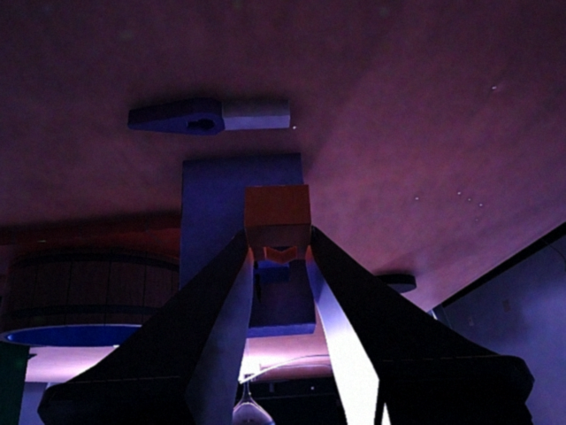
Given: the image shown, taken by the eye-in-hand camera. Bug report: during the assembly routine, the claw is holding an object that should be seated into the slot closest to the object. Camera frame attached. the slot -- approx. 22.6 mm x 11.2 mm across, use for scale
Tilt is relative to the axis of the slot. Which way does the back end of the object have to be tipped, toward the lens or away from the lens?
Toward the lens
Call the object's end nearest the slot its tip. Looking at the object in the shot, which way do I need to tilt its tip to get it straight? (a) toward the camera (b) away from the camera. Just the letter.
b
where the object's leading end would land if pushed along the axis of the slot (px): (282, 267)
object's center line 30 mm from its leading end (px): (278, 221)
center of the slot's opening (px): (260, 269)
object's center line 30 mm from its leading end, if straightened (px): (279, 234)
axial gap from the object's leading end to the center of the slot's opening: 10 mm
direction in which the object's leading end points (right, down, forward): [0.03, 0.51, 0.86]
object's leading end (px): (281, 260)
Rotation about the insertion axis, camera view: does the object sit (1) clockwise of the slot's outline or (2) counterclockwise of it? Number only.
1
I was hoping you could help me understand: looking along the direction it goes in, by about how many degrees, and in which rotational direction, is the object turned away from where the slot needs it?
2° clockwise
